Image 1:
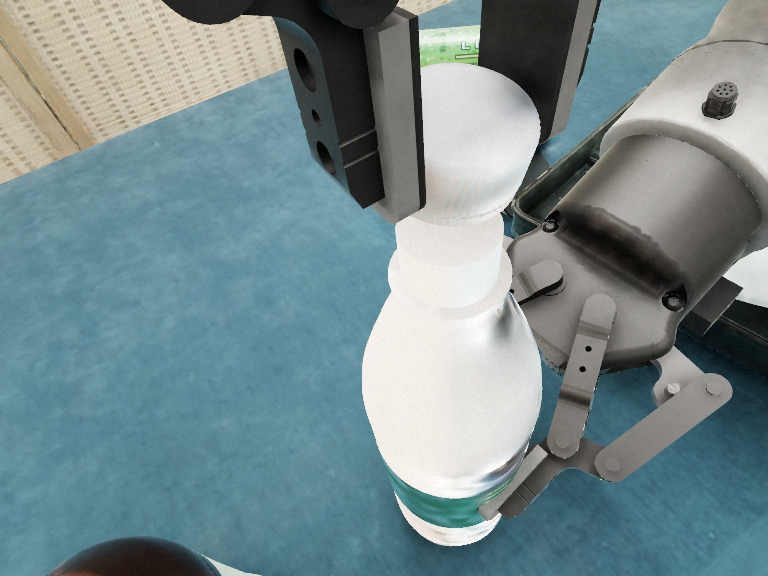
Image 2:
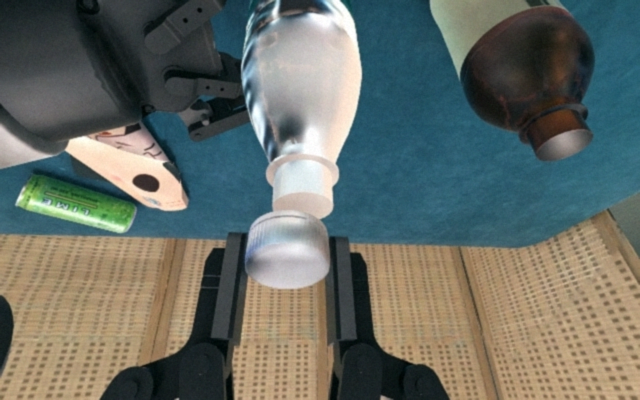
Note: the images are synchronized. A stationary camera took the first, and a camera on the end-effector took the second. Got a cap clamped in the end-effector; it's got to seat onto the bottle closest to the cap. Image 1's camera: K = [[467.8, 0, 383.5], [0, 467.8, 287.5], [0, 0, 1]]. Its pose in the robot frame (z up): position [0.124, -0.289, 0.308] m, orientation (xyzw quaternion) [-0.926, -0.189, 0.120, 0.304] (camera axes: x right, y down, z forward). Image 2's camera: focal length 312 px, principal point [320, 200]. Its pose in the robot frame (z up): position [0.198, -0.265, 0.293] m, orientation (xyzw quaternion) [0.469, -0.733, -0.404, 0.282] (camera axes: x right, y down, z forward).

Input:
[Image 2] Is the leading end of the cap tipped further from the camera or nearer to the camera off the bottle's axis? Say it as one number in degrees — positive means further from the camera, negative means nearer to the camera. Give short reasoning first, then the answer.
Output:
Leading end at [288, 234]
10 mm back along its center line: [288, 254]
If it were straight, that would be at [288, 257]
The difference has a component of 1.8 px nearer to the camera
At about 0.91 px/mm, that's 1.8 / 0.91 = 2.0 mm
Its tail end leans asin(2.0 / 10) = 12° that way, so its leading end points further from the camera
Answer: 12
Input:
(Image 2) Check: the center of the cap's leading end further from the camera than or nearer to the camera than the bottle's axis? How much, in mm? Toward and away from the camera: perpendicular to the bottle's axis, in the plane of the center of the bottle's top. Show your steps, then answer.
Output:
Image 2: leading end at [288, 234], bottle at [302, 208]
Image 1: leading end at [447, 171], bottle at [448, 225]
Let g be the gap along the axis, d the offset away from image 2's camera, and s the offset to the right in image 2
s ≈ -5.8 mm
In image 2 it looks 10.8 mm out along the axis: 0.87 g + 0.49 d + 0.01 s = 10.8
In image 1 it looks -0.2 mm across the axis (right is positive): -0.67 d - 0.74 s = -0.2
Solving: g = 8.7 mm, d = 6.7 mm
Answer: Further, 6.7 mm
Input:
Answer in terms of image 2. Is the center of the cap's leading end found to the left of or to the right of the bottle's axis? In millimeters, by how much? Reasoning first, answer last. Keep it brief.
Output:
Leading end at [288, 234], bottle at [302, 208]
Gap along the axis ≈ 8.6 mm
Pushed straight on, it lands at [289, 216]
Its miss has a component of 13.7 px to the left
Scale that way ≈ 2.37 px/mm
Offset = 13.7 / 2.37 = 5.8 mm
Answer: Left, 5.8 mm
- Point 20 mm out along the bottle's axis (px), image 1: [448, 154]
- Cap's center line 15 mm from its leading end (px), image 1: [458, 119]
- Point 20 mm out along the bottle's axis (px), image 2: [303, 254]
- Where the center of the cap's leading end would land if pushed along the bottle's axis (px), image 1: [447, 199]
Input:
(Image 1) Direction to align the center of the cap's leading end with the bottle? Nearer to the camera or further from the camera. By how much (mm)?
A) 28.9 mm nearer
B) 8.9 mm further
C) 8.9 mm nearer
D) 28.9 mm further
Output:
C
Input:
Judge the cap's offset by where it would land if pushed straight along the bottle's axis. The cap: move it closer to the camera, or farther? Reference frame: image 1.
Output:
Closer
